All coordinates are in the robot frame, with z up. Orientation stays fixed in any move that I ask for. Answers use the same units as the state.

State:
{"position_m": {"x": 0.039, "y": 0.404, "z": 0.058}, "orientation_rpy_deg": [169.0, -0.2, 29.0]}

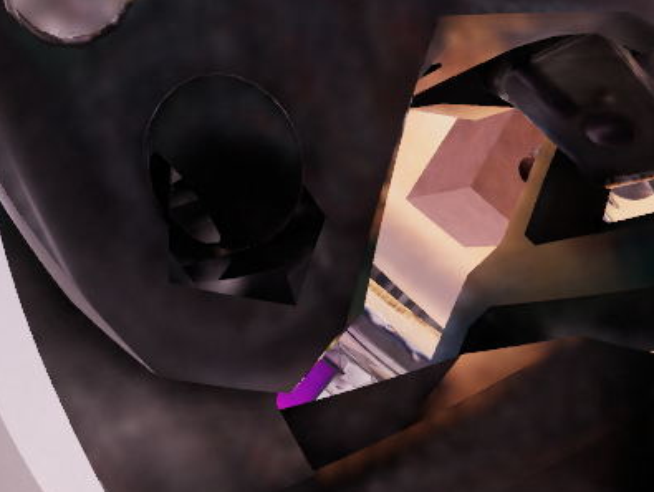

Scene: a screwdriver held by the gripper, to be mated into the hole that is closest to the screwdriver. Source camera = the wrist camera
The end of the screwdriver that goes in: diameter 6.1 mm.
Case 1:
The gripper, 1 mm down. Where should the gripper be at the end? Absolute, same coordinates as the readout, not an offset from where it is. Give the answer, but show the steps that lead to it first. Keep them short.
Now at {"x": 0.039, "y": 0.404, "z": 0.058}
Move by {"x": 0.000, "y": 0.000, "z": -0.001}
x: 0.039 + 0.000 = 0.039
y: 0.404 + 0.000 = 0.404
z: 0.058 - 0.001 = 0.057
Answer: {"x": 0.039, "y": 0.404, "z": 0.057}
